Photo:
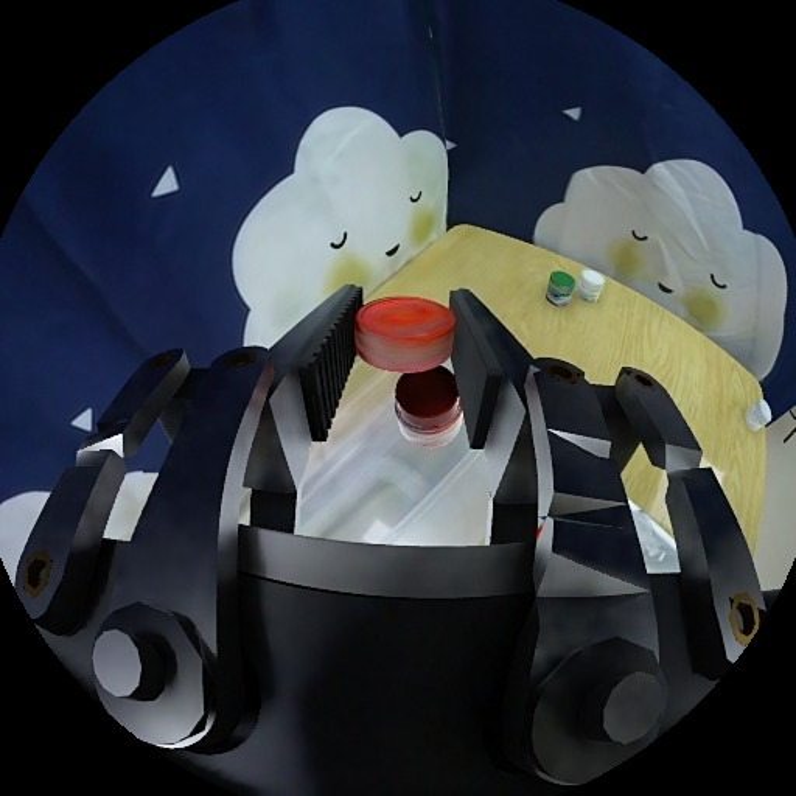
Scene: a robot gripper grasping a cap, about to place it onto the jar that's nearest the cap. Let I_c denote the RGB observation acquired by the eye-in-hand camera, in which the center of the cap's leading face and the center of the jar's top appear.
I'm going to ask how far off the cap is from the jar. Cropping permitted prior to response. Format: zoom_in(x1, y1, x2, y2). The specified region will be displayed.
zoom_in(330, 280, 520, 470)
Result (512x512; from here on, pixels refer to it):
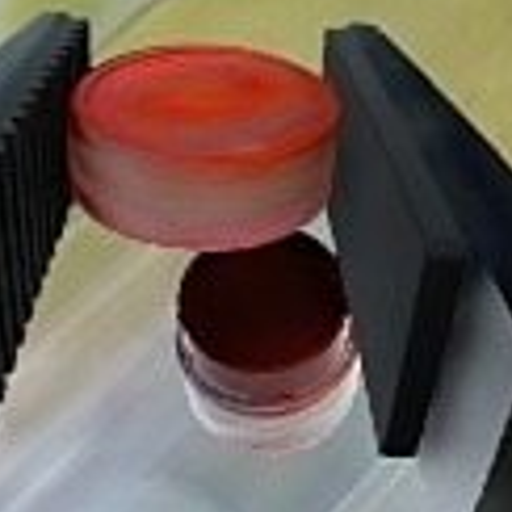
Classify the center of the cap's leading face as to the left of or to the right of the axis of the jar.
left
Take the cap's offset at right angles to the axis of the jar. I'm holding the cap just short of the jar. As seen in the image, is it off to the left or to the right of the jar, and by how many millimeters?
To the left, 6 mm
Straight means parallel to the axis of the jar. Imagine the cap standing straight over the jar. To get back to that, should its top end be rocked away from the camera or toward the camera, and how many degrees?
Toward the camera, 17 degrees.
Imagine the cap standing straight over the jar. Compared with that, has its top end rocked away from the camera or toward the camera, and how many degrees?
Away from the camera, 17 degrees.
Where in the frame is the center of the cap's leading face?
(200,174)
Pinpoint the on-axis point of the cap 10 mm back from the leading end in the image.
(202,105)
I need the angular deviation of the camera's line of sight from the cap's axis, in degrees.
58
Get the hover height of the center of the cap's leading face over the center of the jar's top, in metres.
0.031
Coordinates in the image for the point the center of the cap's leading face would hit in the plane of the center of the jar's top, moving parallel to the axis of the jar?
(224,299)
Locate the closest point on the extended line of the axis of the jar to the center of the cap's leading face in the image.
(249,169)
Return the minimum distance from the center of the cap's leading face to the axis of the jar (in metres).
0.006
